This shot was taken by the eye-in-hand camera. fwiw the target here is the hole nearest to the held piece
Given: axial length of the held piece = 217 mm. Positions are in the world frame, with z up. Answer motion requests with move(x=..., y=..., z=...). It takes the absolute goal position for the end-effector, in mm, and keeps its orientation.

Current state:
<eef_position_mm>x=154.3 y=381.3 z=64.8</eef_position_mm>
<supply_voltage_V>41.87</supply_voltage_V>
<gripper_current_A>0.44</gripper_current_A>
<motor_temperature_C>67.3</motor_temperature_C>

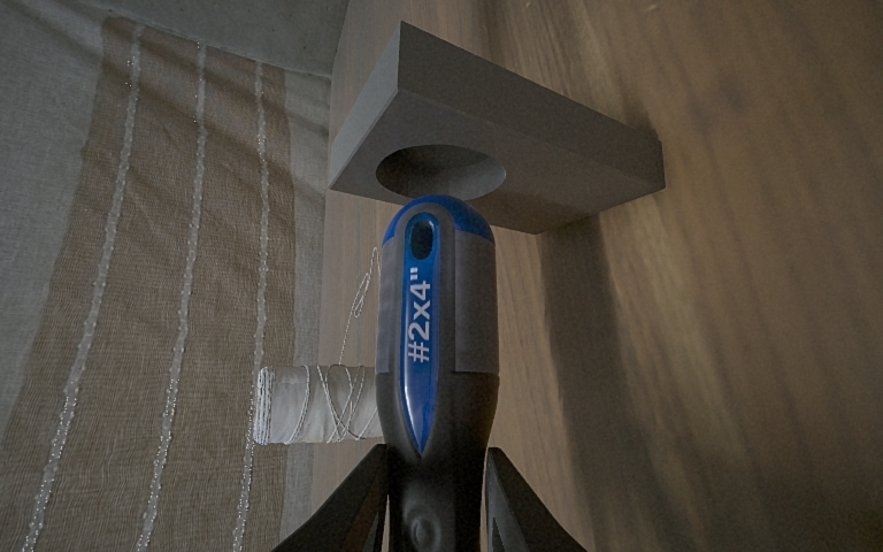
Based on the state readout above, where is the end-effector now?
x=154.3 y=381.3 z=64.8
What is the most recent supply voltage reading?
41.87 V
